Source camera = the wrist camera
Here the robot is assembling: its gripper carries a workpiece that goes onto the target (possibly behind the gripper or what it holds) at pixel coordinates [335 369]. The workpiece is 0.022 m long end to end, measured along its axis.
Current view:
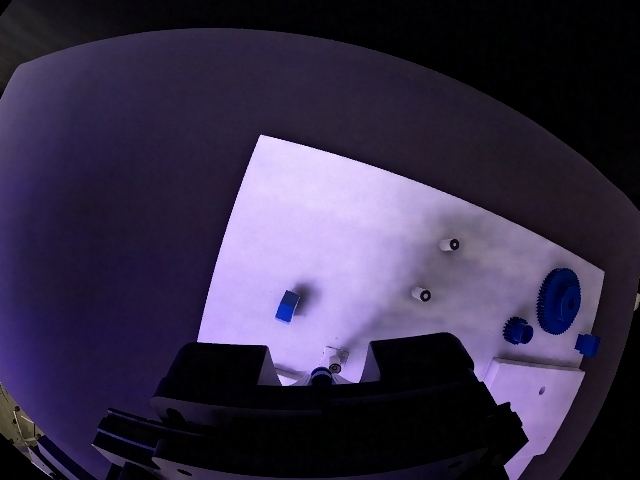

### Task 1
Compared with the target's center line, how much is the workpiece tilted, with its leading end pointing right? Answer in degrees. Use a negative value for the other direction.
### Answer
-1.6

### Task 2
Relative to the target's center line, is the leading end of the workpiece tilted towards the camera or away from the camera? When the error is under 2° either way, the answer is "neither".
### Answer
away

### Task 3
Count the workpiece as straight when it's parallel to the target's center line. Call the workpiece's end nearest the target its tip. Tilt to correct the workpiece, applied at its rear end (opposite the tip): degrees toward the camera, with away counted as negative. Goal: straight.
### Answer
-7.5°

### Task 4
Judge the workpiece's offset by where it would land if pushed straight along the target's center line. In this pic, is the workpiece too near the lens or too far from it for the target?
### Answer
Too far

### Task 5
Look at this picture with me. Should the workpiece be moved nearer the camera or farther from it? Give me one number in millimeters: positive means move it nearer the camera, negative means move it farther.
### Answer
+2 mm

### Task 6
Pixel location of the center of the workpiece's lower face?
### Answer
(321,377)

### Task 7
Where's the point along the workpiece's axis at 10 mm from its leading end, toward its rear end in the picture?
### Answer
(322,382)

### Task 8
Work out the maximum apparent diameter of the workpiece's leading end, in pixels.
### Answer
23 px

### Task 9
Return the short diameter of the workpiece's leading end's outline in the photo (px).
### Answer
21 px

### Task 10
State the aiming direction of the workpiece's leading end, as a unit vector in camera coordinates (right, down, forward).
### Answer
[-0.02, 0.18, 0.98]

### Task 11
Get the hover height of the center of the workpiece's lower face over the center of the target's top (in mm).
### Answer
7 mm

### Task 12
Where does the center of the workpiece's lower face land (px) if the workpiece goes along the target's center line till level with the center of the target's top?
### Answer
(321,372)
